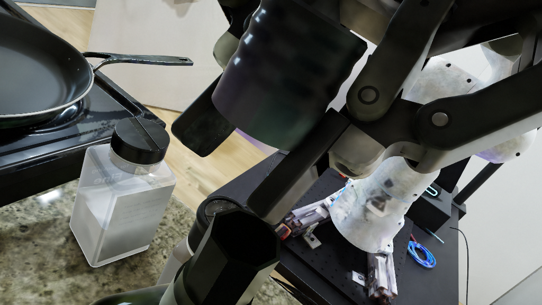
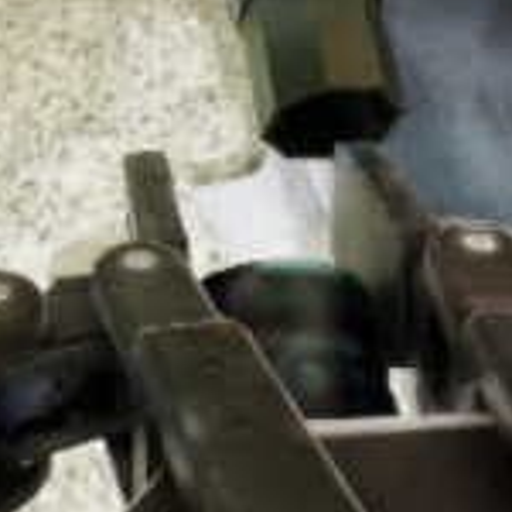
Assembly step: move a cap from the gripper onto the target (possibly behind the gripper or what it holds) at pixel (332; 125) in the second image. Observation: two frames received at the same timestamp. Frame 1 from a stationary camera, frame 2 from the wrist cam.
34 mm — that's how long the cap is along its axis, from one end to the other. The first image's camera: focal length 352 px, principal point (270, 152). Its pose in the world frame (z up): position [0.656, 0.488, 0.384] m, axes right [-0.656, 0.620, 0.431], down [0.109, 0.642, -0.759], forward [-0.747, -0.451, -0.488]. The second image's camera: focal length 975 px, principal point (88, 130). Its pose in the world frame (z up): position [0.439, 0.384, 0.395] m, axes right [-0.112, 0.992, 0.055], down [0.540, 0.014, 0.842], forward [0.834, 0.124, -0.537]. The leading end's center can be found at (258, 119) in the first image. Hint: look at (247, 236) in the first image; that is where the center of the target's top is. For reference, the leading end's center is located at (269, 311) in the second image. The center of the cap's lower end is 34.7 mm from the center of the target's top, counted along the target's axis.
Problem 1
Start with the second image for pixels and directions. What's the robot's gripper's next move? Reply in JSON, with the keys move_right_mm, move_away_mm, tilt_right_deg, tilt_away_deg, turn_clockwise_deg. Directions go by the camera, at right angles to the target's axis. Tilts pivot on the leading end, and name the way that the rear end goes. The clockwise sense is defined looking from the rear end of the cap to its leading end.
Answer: {"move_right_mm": 15.9, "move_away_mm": 6.0, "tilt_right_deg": -1, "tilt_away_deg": 8, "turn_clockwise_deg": 0}
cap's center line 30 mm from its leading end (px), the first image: (312, 27)
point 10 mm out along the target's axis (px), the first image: (259, 215)
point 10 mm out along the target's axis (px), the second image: (343, 174)
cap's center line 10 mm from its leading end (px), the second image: (280, 370)
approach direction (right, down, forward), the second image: [-0.06, -0.84, 0.54]
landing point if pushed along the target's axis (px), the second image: (239, 124)
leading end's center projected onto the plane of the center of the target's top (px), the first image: (217, 200)
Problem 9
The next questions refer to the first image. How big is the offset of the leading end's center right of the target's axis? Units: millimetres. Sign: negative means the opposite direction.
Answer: -15
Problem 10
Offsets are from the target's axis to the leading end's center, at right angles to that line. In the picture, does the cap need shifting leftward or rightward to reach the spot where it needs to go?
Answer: It needs shifting rightward.
